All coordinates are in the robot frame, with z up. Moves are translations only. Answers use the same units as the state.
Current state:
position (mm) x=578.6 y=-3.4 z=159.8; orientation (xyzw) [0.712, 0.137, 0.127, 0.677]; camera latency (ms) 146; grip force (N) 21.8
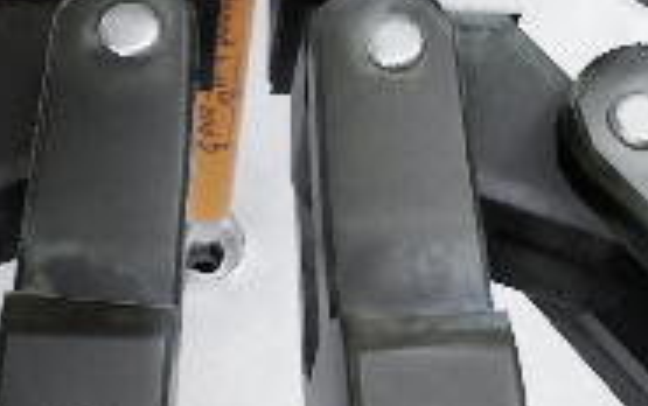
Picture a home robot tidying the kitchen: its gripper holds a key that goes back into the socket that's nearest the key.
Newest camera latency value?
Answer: 146 ms
